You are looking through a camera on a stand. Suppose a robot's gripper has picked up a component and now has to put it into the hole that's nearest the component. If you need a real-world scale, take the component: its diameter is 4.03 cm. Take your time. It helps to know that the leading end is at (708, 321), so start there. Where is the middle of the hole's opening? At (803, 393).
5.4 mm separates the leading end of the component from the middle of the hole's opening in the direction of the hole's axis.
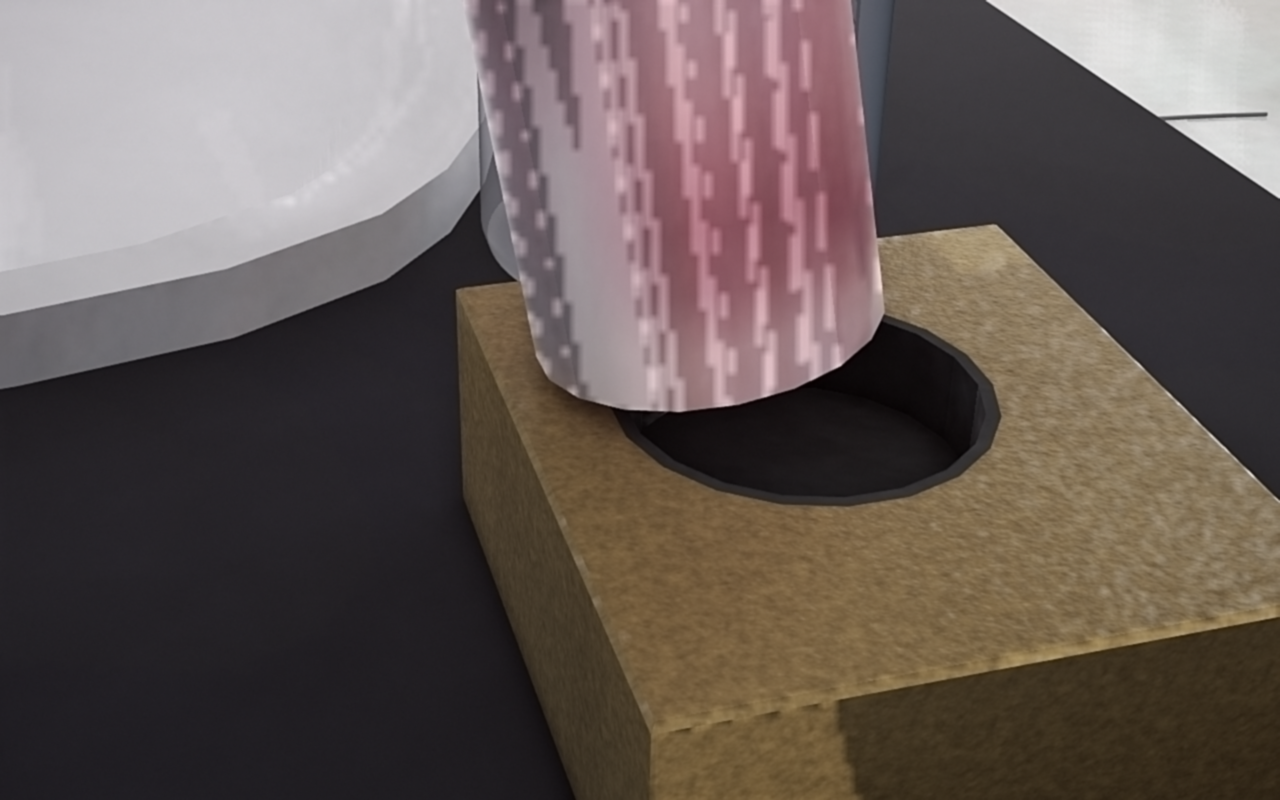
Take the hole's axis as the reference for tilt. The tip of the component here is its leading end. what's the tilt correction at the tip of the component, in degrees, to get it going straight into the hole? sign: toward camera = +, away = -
-2°

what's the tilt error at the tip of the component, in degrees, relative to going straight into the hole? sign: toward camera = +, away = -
+2°

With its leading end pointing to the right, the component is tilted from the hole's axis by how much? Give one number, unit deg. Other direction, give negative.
+10

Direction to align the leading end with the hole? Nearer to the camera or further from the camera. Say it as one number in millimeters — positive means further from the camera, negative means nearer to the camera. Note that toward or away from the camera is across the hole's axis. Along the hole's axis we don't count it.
-5.8

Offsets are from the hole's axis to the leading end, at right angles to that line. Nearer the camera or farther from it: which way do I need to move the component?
Nearer the camera.

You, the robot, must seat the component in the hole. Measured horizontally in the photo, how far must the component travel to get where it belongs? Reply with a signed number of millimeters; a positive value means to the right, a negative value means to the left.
+11.4 mm

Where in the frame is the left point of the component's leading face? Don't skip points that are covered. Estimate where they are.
(537, 339)

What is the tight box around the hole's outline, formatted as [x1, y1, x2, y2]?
[624, 306, 984, 497]

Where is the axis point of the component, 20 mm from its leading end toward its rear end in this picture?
(683, 162)

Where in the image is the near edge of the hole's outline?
(801, 496)

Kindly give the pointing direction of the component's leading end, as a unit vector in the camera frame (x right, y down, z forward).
[0.16, 0.86, 0.48]

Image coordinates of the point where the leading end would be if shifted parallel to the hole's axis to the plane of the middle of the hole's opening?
(706, 361)

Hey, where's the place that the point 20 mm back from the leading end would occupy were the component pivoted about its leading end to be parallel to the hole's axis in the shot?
(716, 163)
